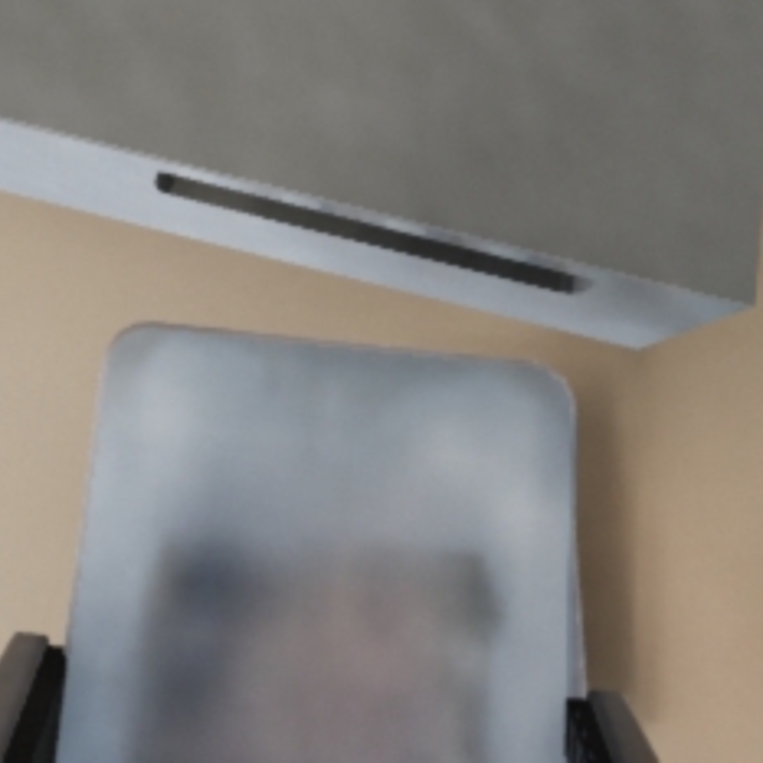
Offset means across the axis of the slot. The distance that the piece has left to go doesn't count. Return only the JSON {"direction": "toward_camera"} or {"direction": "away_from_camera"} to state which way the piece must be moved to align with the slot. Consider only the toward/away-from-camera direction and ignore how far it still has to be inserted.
{"direction": "away_from_camera"}
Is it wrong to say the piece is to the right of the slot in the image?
Yes
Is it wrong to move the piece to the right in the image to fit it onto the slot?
No
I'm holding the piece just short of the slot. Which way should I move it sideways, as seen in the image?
Right.
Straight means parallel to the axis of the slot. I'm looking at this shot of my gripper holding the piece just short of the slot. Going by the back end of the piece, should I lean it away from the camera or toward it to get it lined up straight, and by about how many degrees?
Toward the camera, 5°
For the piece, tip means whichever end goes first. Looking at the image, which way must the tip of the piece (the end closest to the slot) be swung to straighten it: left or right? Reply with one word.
right
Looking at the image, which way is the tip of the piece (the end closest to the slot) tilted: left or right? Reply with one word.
left
